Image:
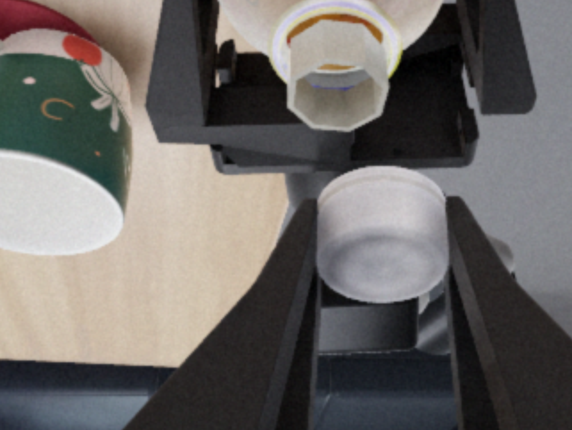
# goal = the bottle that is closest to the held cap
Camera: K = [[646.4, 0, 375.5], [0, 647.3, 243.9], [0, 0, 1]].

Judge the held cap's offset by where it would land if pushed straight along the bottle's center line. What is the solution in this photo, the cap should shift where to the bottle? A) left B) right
A
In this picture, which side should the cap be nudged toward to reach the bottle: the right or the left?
It should be nudged toward the left.
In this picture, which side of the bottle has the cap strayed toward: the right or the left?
It has strayed toward the right.
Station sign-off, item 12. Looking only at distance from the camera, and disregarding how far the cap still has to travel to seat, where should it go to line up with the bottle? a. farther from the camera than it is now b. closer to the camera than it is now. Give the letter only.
b
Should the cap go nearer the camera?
Yes
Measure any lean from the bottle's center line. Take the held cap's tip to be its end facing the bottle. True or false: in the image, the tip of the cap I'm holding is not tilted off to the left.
True
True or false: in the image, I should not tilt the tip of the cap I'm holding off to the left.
False
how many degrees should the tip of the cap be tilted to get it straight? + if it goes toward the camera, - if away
+7°
